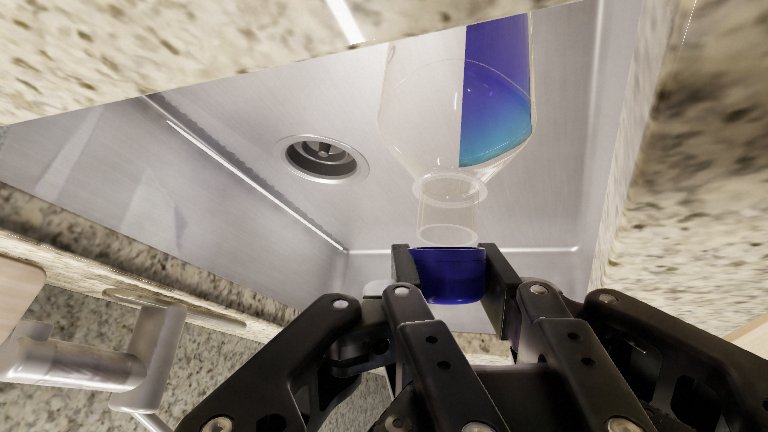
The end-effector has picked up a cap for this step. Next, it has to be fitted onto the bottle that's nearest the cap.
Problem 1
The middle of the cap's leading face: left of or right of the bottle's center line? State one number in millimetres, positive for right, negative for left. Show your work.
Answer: Leading end at (445, 248), bottle at (446, 236)
Gap along the axis ≈ 7.8 mm
Pushed straight on, it lands at (447, 229)
Its miss has a component of 0.2 px right
Scale that way ≈ 2.51 px/mm
Offset = 0.2 / 2.51 = 0.1 mm
Answer: 0.1
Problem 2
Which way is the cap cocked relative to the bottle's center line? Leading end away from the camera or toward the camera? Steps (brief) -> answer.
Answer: If it were straight, the cap would be seen about 70° from end-on
It's seen about 92° from end-on
Its back end leans 92 - 70 = 22° away from the camera, so its leading end points toward the camera
Answer: Toward
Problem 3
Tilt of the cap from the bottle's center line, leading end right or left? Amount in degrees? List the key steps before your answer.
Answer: Leading end at (445, 248)
10 mm back along its center line: (446, 273)
If it were straight, that would be at (444, 272)
The difference has a component of 2.0 px right
At about 2.65 px/mm, that's 2.0 / 2.65 = 0.8 mm
Its back end leans asin(0.8 / 10) = 5° that way, so its leading end points left
Answer: Left, 5°
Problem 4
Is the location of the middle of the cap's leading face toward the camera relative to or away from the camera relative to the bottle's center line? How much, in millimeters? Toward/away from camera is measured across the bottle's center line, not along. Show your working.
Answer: Leading end at (445, 248), bottle at (446, 236)
Gap along the axis ≈ 7.8 mm
Pushed straight on, it lands at (447, 229)
Its miss has a component of 6.7 px toward the camera
Scale that way ≈ 0.94 px/mm
Offset = 6.7 / 0.94 = 7.1 mm
Answer: Toward, 7.1 mm
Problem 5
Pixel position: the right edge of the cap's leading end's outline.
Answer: (485, 248)
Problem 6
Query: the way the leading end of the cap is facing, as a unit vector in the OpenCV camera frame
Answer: [-0.01, -1.00, 0.04]
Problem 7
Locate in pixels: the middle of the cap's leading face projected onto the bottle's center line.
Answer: (445, 254)
